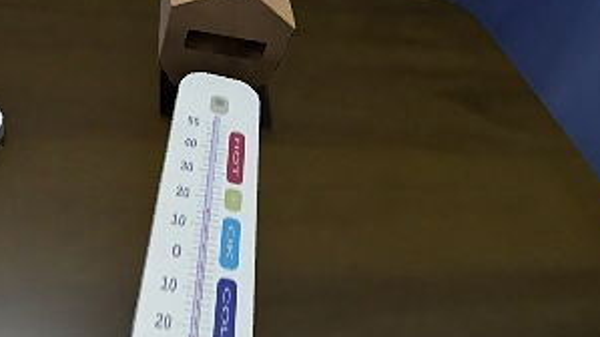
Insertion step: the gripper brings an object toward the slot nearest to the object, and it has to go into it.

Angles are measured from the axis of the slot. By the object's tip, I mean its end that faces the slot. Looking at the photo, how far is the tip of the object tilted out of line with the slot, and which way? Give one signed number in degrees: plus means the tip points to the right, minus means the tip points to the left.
7°

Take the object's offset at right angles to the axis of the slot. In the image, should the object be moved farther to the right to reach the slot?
Yes

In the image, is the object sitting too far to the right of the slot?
No

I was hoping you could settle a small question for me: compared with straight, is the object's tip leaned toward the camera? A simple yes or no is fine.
No

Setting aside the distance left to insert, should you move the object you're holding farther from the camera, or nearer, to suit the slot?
Nearer
